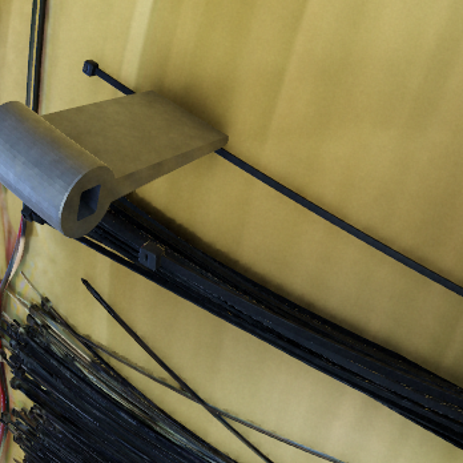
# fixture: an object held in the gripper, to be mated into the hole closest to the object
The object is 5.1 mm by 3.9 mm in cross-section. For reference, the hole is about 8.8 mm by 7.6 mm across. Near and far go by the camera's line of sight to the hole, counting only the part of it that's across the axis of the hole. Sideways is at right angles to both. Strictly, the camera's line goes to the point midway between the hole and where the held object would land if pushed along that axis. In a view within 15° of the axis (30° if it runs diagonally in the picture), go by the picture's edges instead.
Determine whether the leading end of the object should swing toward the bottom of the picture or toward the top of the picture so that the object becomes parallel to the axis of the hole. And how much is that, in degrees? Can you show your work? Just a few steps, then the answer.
Leading end at (143, 250)
50 mm back along its center line: (321, 343)
If it were straight, that would be at (313, 359)
The difference has a component of 17.4 px toward the top of the picture
At about 4.27 px/mm, that's 17.4 / 4.27 = 4.1 mm
Its rear end leans asin(4.1 / 50) = 5° that way, so its leading end points toward the bottom of the picture
=> Up, 5 degrees

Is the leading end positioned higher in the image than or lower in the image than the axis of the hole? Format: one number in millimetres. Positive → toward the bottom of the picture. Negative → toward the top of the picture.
+1.8

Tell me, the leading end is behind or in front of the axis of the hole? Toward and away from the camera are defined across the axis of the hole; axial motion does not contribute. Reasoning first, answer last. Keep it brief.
Leading end at (143, 250), hole at (88, 202)
Gap along the axis ≈ 17.8 mm
Pushed straight in, it lands at (93, 214)
Its miss has a component of 10.6 px away from the viewer
Scale that way ≈ 2.0 px/mm
Offset = 10.6 / 2.0 = 5.3 mm
=> Behind
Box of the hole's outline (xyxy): [76, 183, 101, 222]
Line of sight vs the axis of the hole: 58 degrees
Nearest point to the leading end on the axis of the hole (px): (139, 239)
